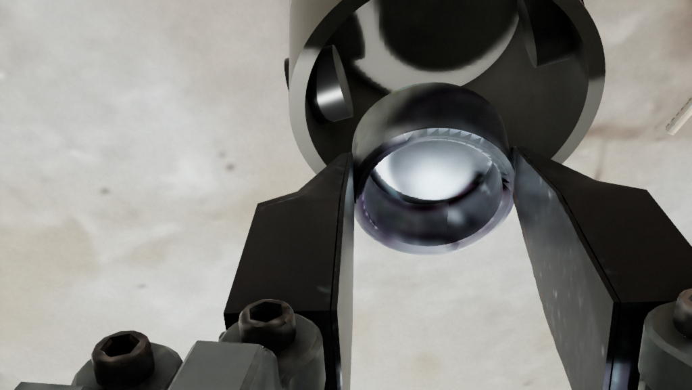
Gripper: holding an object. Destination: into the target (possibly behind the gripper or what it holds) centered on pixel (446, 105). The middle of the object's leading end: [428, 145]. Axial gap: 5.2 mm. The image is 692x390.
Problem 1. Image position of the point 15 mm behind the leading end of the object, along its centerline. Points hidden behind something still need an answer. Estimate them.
[434, 195]
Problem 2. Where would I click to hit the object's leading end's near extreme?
[412, 81]
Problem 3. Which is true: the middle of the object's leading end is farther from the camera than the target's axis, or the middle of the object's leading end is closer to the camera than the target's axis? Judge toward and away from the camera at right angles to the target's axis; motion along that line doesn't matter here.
farther
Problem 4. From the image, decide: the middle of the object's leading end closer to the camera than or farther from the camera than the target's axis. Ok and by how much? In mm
farther, 4.3 mm
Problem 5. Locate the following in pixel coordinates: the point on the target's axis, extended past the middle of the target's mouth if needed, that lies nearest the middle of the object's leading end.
[450, 121]
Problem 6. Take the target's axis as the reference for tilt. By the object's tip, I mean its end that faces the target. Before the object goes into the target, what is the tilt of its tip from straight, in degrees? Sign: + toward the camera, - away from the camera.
-2.9°
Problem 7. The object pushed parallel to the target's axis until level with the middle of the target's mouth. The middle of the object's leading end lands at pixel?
[424, 129]
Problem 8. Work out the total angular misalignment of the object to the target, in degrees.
4.2°
